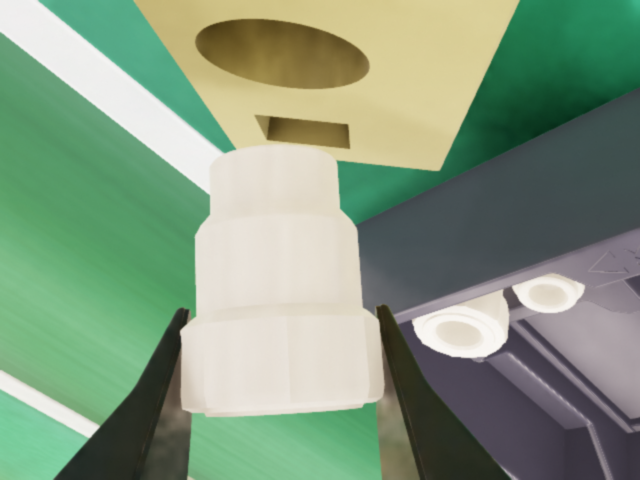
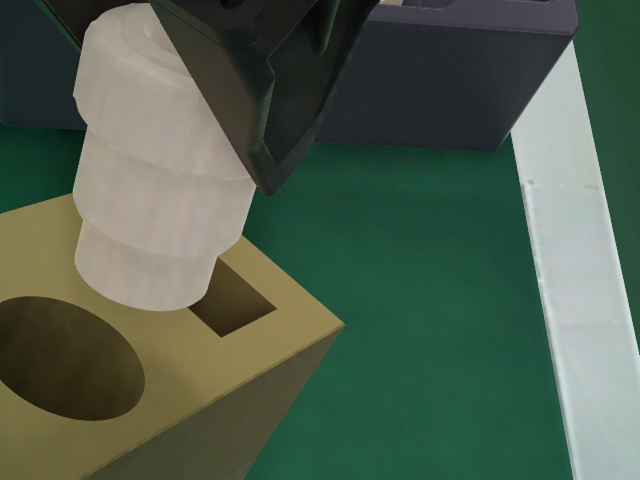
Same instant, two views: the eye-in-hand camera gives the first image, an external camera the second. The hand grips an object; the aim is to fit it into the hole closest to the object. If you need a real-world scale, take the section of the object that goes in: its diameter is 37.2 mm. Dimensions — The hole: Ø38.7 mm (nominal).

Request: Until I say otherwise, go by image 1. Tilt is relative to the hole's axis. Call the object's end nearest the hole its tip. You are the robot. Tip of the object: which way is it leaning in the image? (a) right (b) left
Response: b

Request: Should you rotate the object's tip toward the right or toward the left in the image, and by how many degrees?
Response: Toward the right, 10°

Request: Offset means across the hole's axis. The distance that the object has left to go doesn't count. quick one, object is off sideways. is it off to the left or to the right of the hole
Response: to the right

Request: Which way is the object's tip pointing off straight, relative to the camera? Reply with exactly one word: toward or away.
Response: away

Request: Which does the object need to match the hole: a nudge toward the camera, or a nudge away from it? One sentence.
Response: It needs a nudge toward the camera.

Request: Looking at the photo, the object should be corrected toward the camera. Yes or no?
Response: Yes
